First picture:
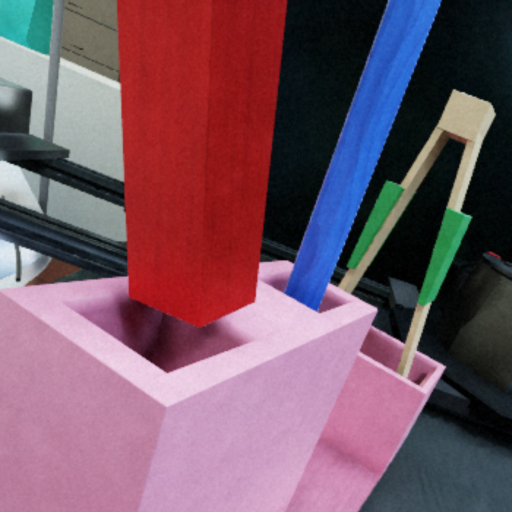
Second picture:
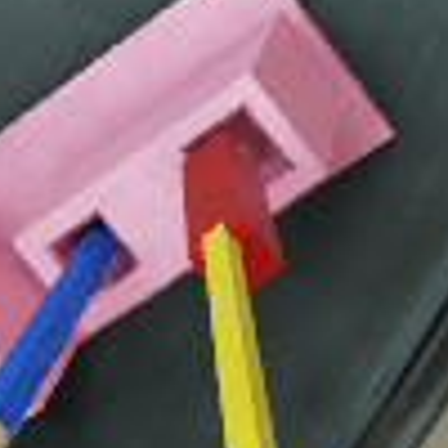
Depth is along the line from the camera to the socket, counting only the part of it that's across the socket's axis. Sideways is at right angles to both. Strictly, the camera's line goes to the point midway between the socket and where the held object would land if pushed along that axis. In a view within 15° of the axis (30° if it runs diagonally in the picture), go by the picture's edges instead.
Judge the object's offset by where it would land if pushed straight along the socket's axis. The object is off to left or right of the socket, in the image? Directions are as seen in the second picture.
Left
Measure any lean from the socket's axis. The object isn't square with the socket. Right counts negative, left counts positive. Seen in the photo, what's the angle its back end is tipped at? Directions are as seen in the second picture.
-11°
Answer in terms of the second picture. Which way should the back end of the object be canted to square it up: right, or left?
It should be canted left.
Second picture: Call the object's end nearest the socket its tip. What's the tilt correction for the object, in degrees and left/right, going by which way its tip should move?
11° right
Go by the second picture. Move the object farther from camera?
No
